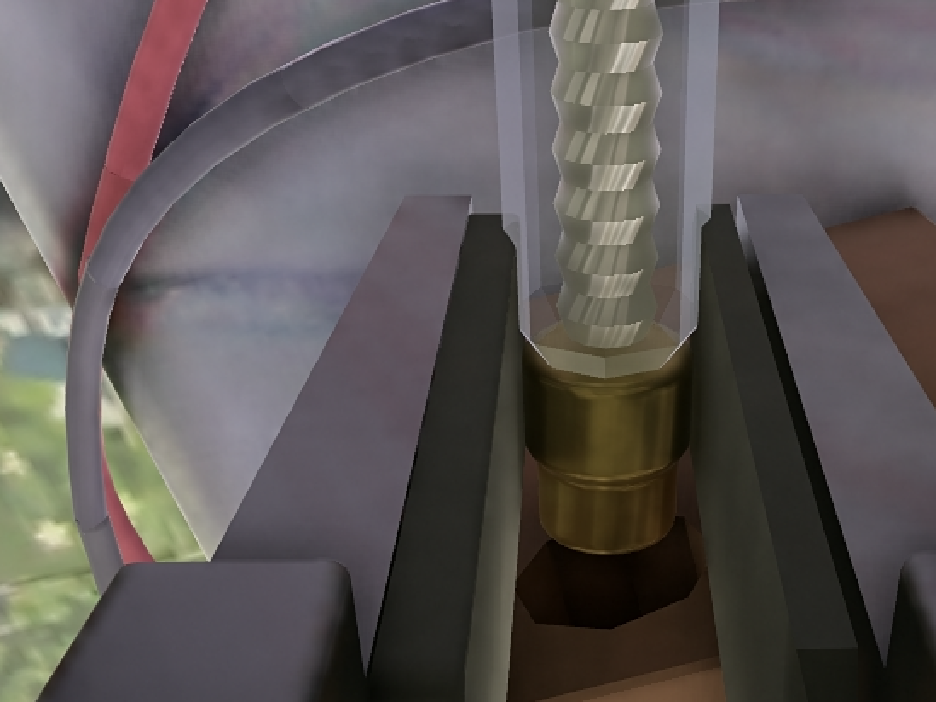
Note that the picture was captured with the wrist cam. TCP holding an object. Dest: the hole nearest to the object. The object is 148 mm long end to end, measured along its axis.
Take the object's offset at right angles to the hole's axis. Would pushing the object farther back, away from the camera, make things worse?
Yes
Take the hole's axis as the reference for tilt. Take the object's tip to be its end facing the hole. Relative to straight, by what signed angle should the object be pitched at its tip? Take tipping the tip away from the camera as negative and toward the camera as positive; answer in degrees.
+5°
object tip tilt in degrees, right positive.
-12
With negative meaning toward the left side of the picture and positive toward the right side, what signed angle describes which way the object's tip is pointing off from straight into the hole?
-12°
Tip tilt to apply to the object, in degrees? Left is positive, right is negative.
-12°
